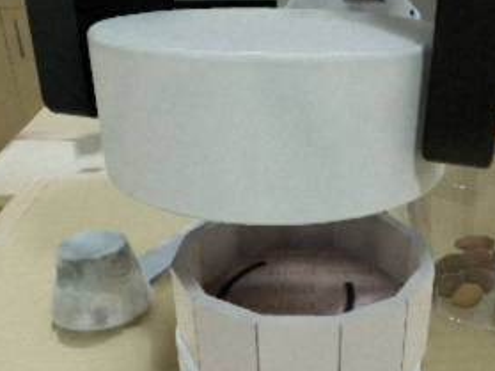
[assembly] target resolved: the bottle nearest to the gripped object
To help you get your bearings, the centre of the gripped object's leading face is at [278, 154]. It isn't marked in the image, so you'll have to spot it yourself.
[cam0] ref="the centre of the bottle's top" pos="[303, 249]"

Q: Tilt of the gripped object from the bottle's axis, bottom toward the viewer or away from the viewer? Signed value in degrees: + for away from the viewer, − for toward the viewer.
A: 0.6
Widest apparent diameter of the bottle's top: 264 px
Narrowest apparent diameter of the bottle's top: 126 px

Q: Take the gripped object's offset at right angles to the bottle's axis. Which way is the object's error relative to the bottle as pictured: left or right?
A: Left

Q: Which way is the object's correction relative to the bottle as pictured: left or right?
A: Right
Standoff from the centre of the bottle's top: 14.9 mm

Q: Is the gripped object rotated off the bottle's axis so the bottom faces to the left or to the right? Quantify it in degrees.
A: Left, 1.0 deg
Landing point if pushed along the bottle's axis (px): [281, 250]
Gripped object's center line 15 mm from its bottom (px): [277, 39]
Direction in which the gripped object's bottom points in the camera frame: [-0.02, 0.90, 0.43]
